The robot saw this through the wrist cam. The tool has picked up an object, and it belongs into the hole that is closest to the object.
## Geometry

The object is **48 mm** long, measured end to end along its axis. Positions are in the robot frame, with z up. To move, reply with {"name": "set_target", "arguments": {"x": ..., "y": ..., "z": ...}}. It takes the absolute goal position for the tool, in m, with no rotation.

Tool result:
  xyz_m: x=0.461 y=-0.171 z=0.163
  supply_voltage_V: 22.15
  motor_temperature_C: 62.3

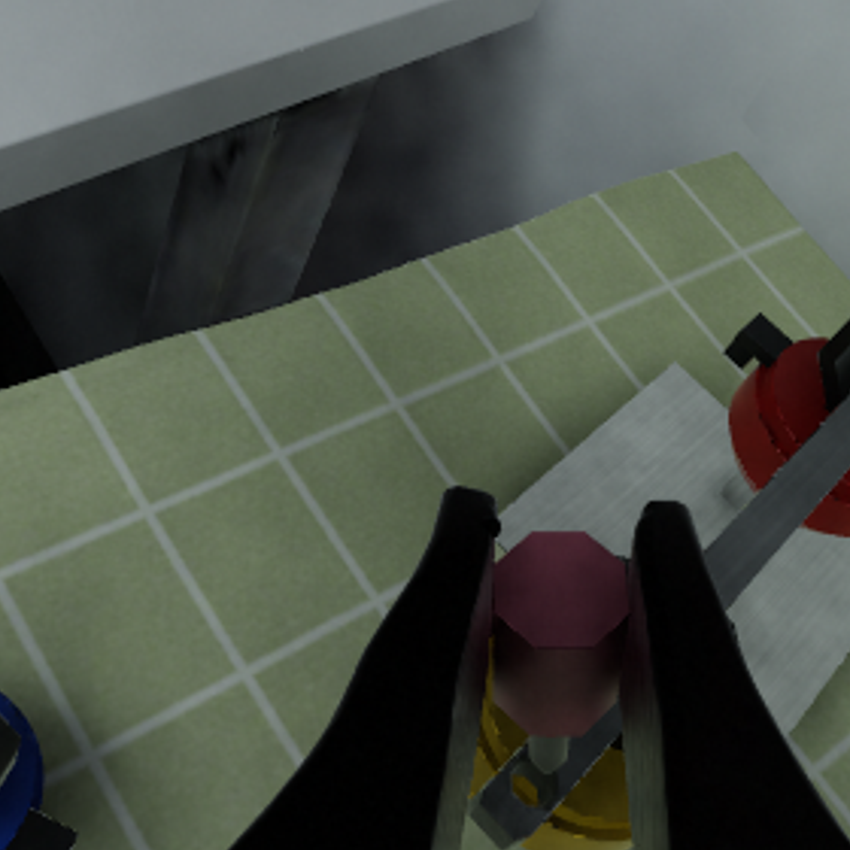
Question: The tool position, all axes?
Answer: x=0.461 y=-0.171 z=0.163
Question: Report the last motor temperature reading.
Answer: 62.3 C
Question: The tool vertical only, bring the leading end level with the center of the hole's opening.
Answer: {"name": "set_target", "arguments": {"x": 0.461, "y": -0.171, "z": 0.158}}
